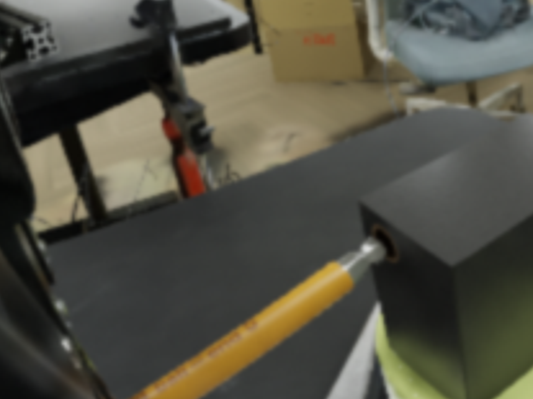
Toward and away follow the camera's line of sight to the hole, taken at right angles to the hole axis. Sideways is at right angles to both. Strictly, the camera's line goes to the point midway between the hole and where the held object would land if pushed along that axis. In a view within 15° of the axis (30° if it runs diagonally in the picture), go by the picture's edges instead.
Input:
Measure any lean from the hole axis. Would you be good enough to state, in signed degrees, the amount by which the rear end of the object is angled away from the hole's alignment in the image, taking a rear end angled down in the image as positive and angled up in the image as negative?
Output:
+9°
